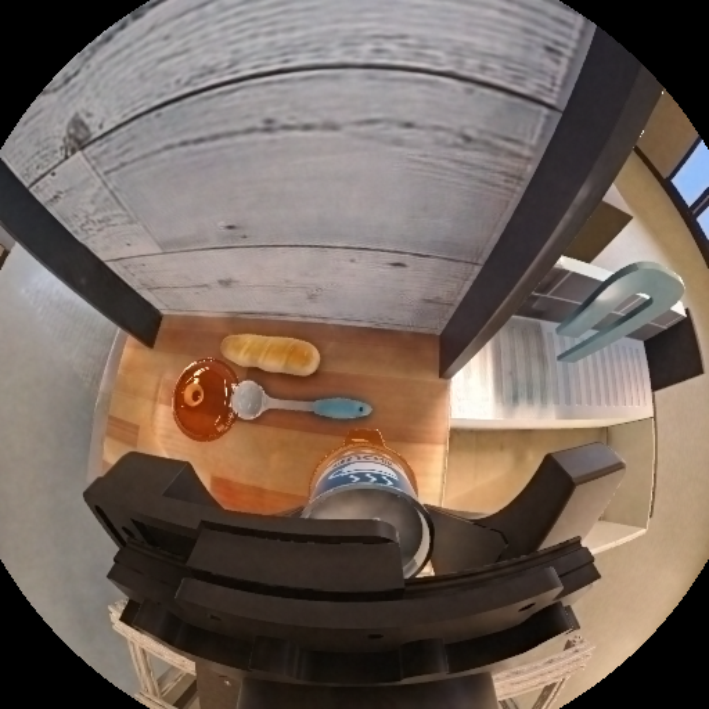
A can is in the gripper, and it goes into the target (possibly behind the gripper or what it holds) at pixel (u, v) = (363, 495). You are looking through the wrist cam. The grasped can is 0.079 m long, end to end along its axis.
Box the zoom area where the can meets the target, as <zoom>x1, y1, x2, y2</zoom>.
<zoom>240, 380, 440, 580</zoom>
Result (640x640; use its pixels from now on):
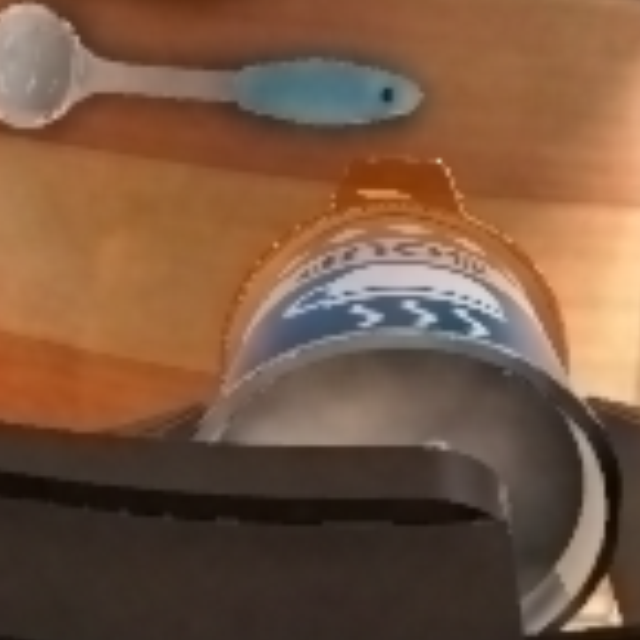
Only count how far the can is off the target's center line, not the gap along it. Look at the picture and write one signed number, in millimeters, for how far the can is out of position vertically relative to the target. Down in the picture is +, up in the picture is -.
-6.2 mm
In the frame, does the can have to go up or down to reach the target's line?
It has to go down in the frame.
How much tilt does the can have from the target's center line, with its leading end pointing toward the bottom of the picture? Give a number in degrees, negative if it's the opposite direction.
-12.3
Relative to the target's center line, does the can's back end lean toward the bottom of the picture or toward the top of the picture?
Down
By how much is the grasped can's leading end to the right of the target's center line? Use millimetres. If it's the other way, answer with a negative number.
0.1
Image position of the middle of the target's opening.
(393, 370)
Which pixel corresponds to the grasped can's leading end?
(394, 350)
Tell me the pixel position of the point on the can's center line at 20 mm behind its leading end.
(395, 384)
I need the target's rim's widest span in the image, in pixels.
335
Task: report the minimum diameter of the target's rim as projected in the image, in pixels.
314
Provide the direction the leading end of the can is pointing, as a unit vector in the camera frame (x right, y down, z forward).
[0.02, 0.11, 0.99]
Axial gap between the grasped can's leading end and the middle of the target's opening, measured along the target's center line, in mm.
Can't tell exactly when looking along the axis: probably 0 to 21 mm. A side view would settle it.
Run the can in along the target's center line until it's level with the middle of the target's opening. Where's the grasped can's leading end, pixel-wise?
(394, 345)
